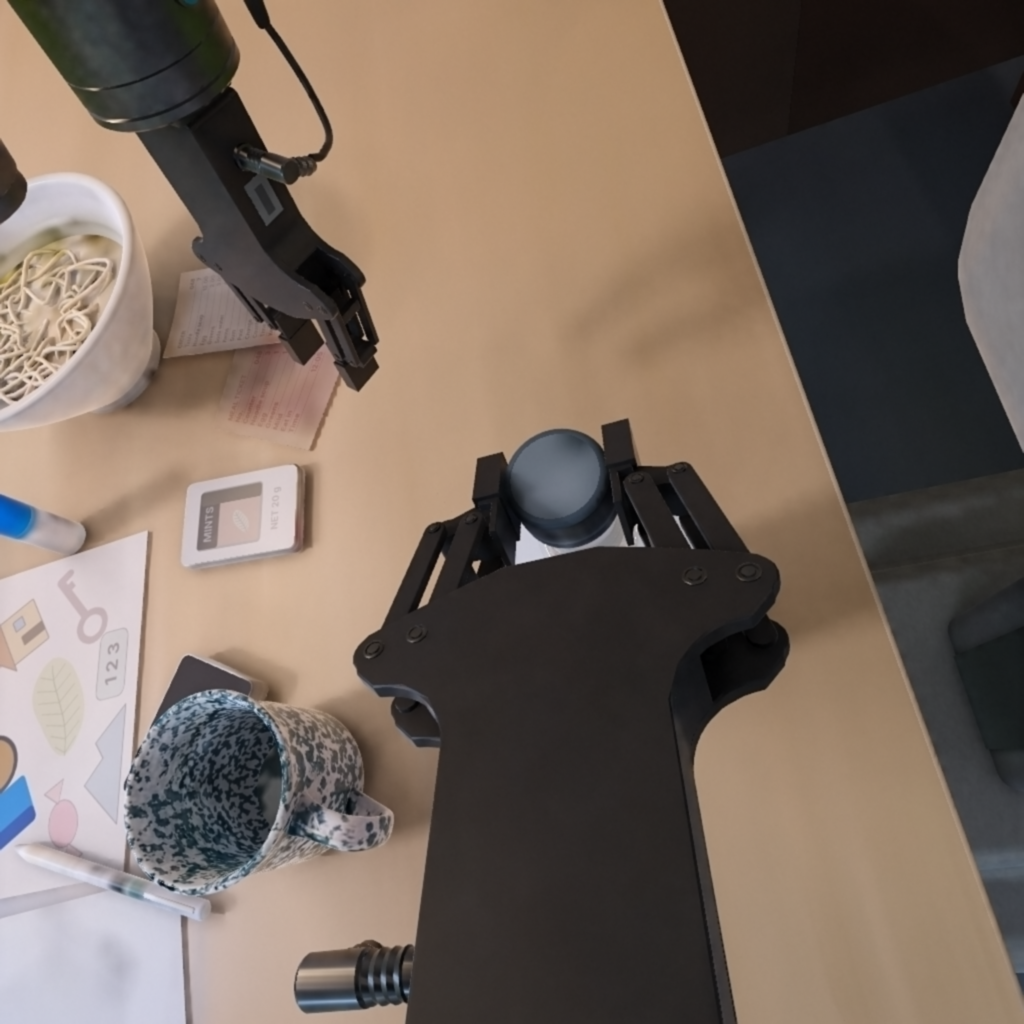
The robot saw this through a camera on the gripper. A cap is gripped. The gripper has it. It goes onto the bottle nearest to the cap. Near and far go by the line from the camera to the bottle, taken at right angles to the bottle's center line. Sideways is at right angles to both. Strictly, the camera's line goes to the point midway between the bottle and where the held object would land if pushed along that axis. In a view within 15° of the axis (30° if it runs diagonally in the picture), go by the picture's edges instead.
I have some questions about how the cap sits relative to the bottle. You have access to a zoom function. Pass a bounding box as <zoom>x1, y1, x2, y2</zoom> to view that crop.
<zoom>510, 440, 700, 630</zoom>
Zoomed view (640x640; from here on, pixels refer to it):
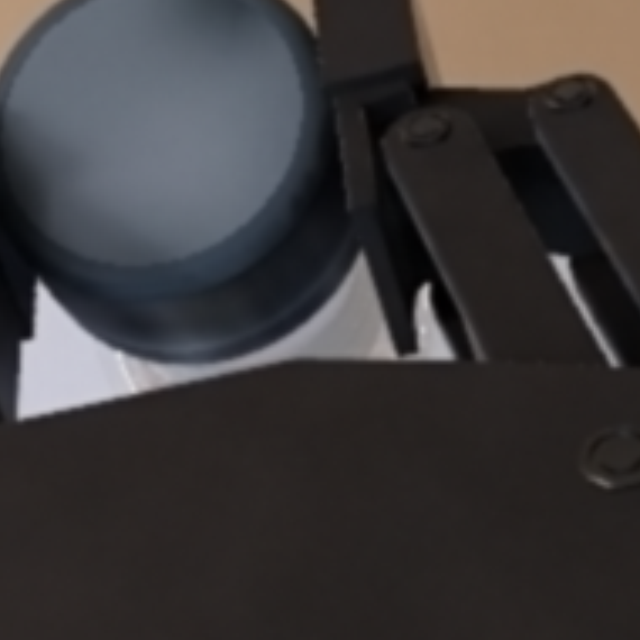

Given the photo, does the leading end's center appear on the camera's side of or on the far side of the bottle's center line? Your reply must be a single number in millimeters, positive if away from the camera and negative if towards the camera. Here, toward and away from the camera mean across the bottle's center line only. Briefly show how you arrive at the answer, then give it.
Leading end at (201, 200), bottle at (229, 247)
Gap along the axis ≈ 6.9 mm
Pushed straight on, it lands at (215, 226)
Its miss has a component of 25.0 px away from the camera
Scale that way ≈ 10.31 px/mm
Offset = 25.0 / 10.31 = 2.4 mm
So: 2.4

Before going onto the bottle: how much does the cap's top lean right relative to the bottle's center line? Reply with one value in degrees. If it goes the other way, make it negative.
-1

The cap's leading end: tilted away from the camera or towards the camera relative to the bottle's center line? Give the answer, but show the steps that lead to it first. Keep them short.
If it were straight, the cap would be seen about 23° from end-on
It's seen about 26° from end-on
Its top leans 26 - 23 = 3° away from the camera, so its leading end points towards the camera
So: towards

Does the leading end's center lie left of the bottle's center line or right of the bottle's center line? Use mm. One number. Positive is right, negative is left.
-0.2

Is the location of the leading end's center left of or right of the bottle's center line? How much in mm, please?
0.2 mm left

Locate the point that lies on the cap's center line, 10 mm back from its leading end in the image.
(172, 156)

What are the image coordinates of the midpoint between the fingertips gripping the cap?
(166, 86)

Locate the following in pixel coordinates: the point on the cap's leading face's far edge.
(126, 67)

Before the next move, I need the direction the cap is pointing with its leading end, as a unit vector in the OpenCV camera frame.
[0.31, 0.35, 0.88]

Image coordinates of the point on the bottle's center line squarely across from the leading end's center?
(215, 221)
